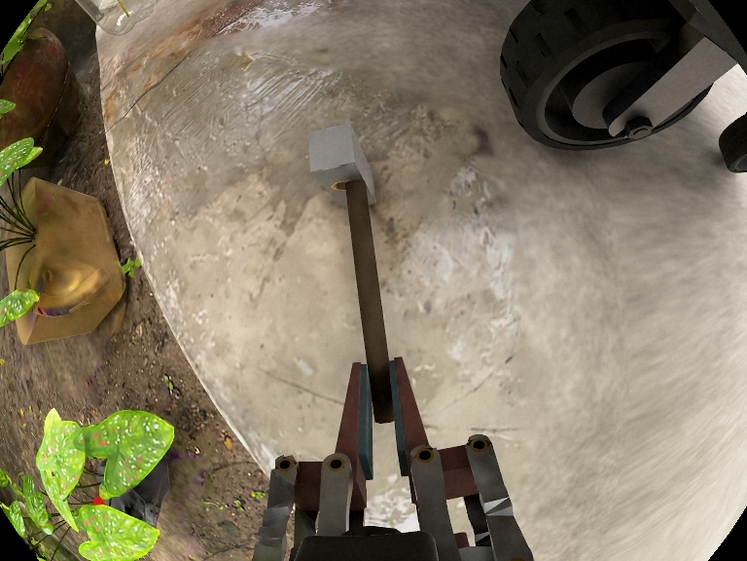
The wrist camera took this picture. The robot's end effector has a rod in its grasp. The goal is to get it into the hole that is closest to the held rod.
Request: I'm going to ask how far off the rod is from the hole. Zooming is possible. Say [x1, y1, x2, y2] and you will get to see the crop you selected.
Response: [310, 130, 420, 240]
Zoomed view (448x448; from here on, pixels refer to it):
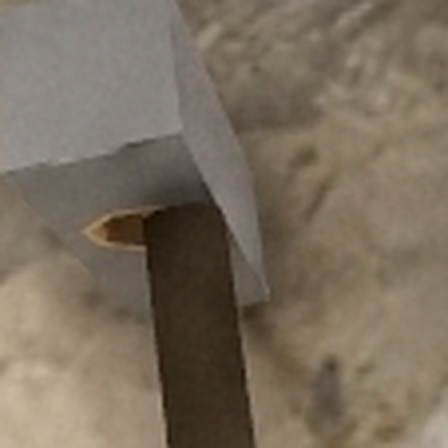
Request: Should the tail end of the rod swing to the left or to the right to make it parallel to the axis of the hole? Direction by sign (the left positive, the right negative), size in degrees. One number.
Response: 0
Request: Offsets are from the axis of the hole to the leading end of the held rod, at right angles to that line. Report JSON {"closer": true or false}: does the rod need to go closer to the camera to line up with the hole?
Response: {"closer": false}
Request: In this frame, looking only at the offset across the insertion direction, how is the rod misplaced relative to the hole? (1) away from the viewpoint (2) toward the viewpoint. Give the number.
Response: 2
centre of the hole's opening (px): (143, 229)
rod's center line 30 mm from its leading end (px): (209, 421)
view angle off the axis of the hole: 66°
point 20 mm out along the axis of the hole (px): (157, 355)
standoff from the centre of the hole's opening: 0.31 cm
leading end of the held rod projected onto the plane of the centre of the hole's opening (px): (181, 198)
